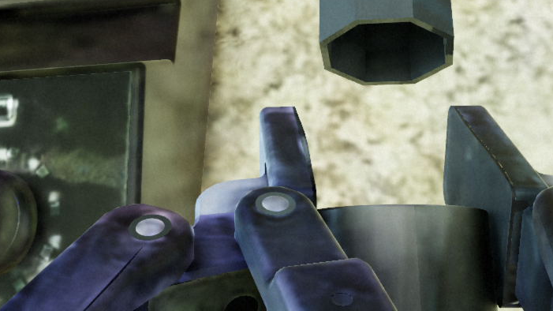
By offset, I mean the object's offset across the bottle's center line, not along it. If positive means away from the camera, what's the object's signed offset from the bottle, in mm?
+3.3 mm
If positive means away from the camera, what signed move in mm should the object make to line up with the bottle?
-3.3 mm
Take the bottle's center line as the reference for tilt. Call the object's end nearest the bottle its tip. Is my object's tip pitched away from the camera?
No.
